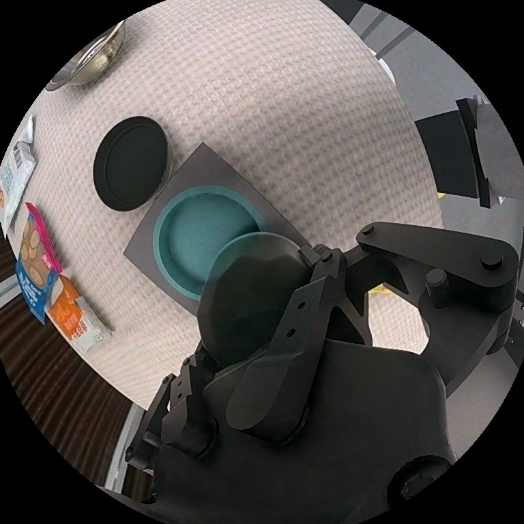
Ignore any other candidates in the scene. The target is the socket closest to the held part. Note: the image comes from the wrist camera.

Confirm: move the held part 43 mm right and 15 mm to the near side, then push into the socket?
No. That move goes the wrong way. Shift the held part 43 mm left and 15 mm to the near side. Then guide it straight in.
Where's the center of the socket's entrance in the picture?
[207, 249]
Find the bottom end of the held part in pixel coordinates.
[261, 284]
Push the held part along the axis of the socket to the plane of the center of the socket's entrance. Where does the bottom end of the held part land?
[260, 281]
